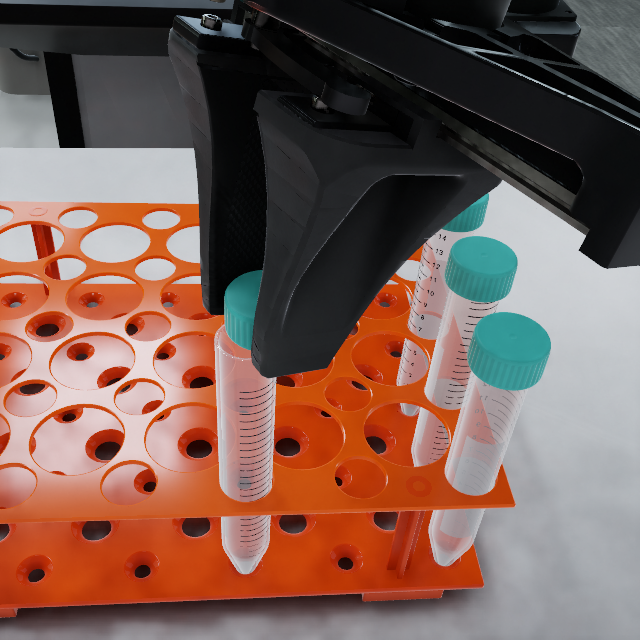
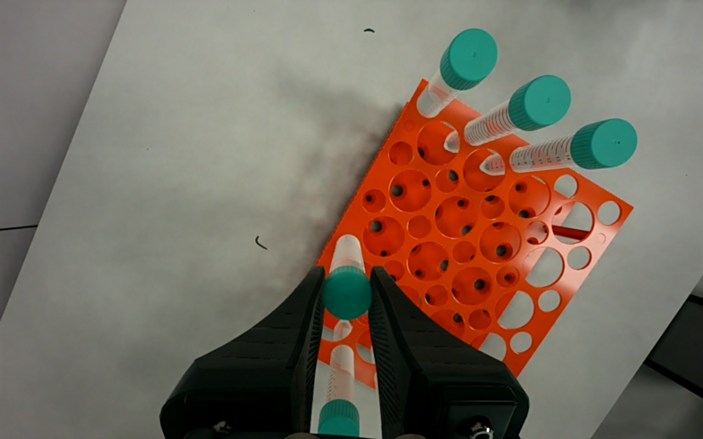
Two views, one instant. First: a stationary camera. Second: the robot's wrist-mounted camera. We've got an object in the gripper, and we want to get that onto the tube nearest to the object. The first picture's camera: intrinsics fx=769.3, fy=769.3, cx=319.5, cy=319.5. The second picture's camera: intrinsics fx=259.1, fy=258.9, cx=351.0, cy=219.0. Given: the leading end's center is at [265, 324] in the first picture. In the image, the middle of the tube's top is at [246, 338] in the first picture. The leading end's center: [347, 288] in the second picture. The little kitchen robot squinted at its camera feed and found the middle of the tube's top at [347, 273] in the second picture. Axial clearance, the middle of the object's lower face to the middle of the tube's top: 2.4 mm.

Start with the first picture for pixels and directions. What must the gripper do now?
Swing the object's tail end 2° right, pivoting on its leading end. Shift the object 5.0 mm left and 3.2 mm to the near side. Then slide it straight on.

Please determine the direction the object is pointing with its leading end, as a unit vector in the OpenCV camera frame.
[-0.04, 0.74, 0.68]

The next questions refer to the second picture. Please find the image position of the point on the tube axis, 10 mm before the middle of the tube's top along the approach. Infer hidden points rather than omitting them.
[347, 281]

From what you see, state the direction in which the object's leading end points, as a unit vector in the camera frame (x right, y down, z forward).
[-0.01, -0.07, 1.00]

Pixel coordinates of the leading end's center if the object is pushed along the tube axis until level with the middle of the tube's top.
[347, 286]

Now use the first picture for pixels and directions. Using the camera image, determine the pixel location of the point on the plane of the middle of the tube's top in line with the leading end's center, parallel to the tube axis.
[265, 331]
